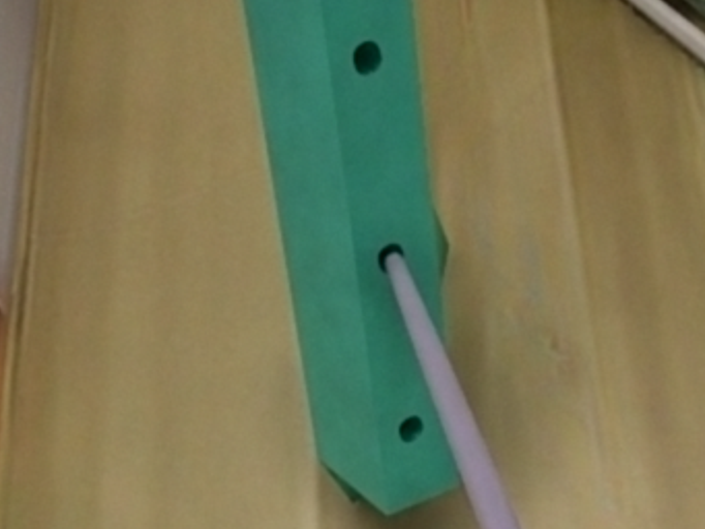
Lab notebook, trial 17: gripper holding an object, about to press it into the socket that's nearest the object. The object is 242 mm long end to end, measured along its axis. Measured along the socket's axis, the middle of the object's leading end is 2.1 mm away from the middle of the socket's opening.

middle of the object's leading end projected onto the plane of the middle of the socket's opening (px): (388, 258)
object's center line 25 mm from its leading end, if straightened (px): (458, 293)
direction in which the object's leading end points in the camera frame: [-0.14, -0.56, 0.82]
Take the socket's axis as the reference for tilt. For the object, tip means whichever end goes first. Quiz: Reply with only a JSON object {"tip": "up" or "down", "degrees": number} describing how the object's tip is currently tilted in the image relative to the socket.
{"tip": "up", "degrees": 17}
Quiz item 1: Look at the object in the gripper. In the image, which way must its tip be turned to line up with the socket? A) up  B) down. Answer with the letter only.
B
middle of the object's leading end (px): (393, 260)
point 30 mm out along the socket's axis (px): (468, 297)
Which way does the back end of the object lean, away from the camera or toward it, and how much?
Toward the camera, 14 degrees.
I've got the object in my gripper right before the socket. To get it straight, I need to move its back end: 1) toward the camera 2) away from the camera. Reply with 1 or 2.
2
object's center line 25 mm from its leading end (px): (415, 314)
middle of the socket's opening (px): (390, 258)
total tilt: 22 deg
